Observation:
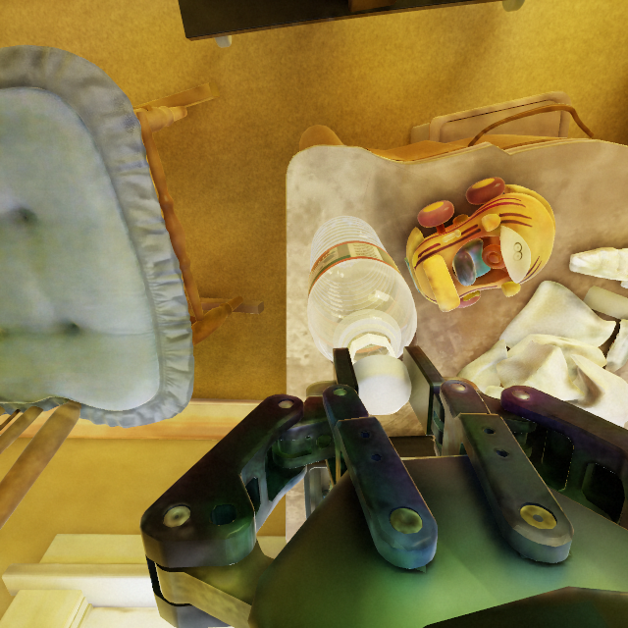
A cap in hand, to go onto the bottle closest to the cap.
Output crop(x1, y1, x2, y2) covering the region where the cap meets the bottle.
crop(320, 330, 440, 450)
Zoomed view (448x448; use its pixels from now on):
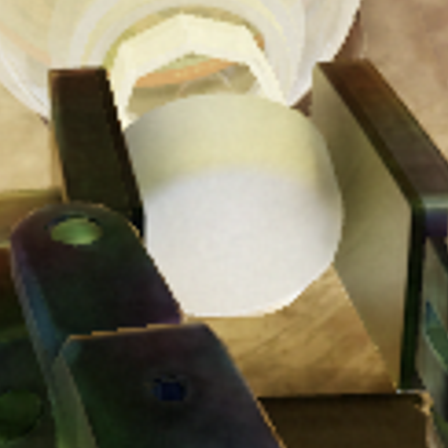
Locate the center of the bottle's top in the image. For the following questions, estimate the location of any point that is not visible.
(196, 117)
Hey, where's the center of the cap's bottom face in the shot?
(211, 176)
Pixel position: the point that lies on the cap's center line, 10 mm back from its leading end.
(225, 240)
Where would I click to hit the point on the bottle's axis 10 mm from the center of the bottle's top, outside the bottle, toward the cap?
(208, 163)
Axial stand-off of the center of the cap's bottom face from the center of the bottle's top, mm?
13.0 mm
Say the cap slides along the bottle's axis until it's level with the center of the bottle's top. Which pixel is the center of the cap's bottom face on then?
(196, 117)
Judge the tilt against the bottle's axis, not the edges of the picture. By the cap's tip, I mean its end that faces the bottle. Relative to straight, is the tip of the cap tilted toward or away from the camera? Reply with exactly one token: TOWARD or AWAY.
TOWARD
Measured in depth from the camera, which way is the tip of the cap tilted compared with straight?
Toward the camera
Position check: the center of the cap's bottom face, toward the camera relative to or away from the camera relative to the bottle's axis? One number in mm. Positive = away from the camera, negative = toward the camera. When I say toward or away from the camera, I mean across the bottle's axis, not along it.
-0.1
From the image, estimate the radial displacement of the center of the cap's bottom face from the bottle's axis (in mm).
0.1
